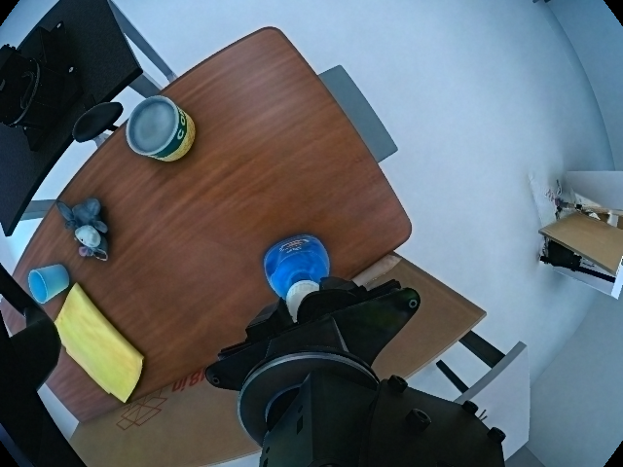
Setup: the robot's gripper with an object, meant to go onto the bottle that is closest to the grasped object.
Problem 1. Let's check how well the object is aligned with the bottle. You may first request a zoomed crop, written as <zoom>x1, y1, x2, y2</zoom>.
<zoom>260, 240, 360, 340</zoom>
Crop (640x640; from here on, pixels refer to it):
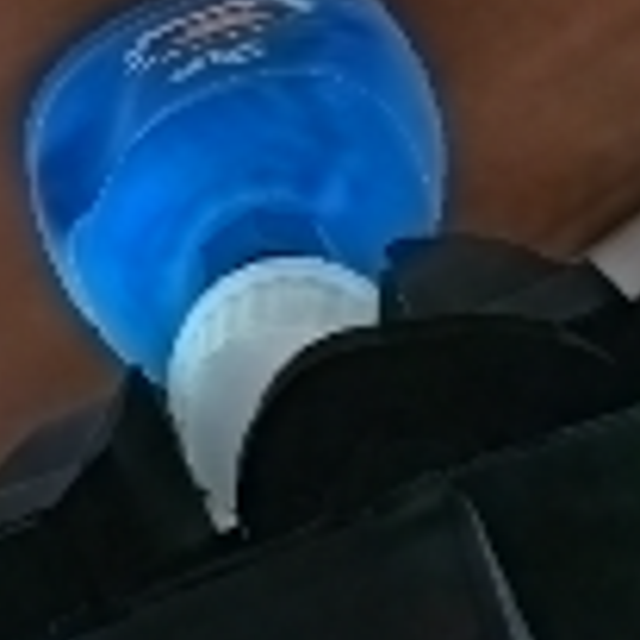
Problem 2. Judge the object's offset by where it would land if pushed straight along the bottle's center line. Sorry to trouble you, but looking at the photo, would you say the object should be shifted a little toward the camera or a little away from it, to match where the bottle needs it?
away
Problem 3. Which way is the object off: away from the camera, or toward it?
toward
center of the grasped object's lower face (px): (294, 376)
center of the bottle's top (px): (279, 316)
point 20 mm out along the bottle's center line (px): (295, 379)
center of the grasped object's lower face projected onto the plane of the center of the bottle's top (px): (273, 294)
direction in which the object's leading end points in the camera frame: [0.00, 0.06, 1.00]
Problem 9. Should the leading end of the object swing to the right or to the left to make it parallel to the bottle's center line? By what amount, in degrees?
left, 4°
